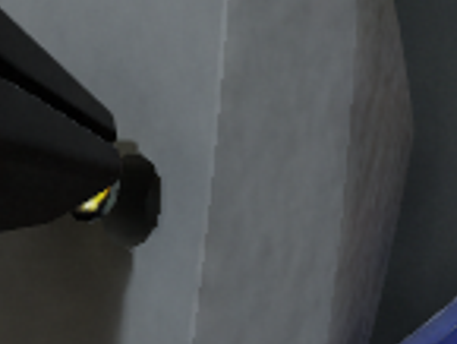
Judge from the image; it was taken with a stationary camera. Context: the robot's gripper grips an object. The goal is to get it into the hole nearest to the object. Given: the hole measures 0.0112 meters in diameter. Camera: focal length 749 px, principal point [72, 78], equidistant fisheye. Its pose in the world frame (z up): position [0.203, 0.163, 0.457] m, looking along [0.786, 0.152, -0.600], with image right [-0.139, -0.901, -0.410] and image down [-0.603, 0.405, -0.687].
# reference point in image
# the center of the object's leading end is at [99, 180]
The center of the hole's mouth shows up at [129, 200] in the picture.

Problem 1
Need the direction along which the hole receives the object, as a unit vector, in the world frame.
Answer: [0.24, -0.56, -0.79]
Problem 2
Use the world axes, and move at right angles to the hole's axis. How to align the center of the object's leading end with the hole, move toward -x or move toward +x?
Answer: -x
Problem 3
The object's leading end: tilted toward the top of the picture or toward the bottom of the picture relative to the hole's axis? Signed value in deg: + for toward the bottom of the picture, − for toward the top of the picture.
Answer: -1
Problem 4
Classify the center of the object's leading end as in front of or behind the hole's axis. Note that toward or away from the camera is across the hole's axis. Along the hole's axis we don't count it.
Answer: behind
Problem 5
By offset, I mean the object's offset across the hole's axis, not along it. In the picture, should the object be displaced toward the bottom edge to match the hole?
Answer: Yes
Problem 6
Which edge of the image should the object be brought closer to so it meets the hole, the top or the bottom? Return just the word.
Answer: bottom
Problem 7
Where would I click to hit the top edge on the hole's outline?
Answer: [134, 152]
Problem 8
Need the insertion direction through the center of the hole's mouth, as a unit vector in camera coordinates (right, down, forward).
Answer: [0.80, 0.17, 0.57]
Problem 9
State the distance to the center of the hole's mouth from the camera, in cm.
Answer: 8.7 cm
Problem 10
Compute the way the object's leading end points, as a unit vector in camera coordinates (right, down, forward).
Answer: [0.81, 0.16, 0.56]
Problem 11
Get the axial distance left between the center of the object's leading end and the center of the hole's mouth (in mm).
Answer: 2 mm
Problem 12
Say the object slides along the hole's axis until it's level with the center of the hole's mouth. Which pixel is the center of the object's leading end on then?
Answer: [112, 181]
